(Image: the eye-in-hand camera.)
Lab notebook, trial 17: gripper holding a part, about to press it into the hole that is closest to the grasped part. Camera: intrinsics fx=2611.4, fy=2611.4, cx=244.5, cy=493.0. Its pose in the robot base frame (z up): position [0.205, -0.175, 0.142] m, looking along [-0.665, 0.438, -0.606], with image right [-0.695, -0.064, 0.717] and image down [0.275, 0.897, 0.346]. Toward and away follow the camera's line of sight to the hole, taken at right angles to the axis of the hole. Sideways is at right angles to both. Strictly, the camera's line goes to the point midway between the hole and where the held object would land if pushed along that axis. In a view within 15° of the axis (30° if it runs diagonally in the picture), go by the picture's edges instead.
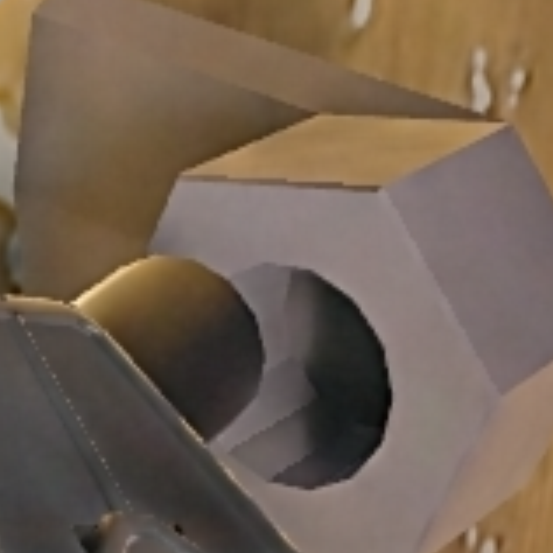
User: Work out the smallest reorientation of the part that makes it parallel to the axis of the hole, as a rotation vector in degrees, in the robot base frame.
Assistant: [0, 9, -1]
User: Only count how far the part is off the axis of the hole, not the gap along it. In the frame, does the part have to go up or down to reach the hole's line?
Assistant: It has to go down in the frame.
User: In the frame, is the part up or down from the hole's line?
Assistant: It's up from the line in the frame.
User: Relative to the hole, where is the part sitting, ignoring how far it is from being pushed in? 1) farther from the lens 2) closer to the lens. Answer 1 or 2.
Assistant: 2
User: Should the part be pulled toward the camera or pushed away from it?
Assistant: pushed
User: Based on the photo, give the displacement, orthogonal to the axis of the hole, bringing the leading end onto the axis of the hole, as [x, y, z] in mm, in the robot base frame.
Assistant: [0.1, 6.1, 0.4]
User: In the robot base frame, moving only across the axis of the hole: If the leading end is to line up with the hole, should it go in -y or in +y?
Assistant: +y
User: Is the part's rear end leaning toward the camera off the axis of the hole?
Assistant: yes
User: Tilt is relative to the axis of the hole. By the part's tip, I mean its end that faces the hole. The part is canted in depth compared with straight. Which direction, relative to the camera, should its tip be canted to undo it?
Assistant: Toward the camera
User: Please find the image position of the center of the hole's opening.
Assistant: (288, 377)
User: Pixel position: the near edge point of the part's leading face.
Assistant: (257, 298)
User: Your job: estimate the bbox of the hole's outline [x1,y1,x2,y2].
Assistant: [189, 264, 391, 487]
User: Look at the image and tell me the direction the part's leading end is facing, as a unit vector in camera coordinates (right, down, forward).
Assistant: [0.38, -0.37, 0.85]
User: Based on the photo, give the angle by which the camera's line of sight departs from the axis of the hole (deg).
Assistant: 35.4
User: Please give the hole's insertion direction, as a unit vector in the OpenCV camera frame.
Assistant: [0.52, -0.32, 0.79]
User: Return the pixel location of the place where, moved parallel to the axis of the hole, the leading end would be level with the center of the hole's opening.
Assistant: (291, 284)
